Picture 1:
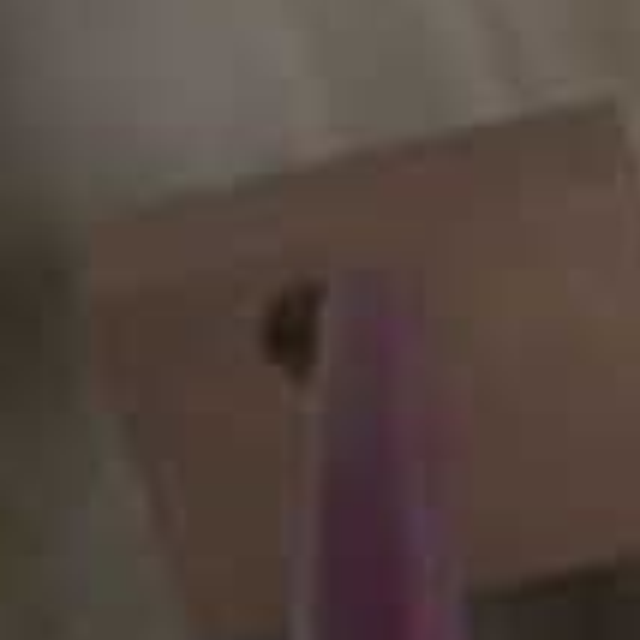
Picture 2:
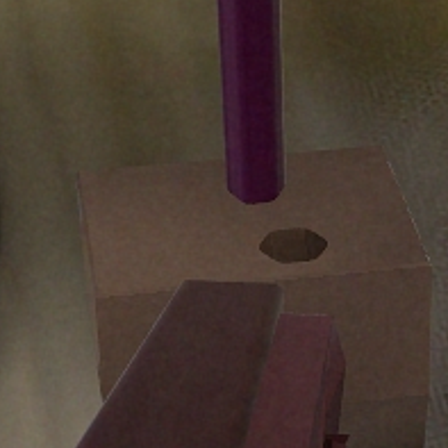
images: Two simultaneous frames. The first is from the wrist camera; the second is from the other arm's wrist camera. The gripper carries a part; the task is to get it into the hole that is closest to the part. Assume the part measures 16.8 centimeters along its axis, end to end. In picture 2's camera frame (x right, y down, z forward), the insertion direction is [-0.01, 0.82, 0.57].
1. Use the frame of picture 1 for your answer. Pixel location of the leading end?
[371, 307]
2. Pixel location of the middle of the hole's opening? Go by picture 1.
[318, 332]
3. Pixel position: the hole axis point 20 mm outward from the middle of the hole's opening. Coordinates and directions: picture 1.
[317, 424]
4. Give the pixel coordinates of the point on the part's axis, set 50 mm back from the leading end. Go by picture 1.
[374, 480]
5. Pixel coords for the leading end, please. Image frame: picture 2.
[256, 188]
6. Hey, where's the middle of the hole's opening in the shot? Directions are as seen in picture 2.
[293, 245]
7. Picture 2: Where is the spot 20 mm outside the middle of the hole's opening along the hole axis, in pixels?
[290, 124]
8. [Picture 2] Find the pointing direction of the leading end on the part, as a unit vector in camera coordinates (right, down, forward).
[-0.02, 0.72, 0.69]
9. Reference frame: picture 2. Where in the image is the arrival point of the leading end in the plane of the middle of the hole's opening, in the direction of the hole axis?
[258, 271]
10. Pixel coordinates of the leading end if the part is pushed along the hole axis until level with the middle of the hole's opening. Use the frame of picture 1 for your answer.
[369, 251]
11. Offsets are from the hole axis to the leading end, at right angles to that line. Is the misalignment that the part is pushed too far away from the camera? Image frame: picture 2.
No
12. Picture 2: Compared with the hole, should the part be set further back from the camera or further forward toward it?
Further back
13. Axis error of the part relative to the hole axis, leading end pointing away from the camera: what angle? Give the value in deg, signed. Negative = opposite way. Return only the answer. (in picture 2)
9
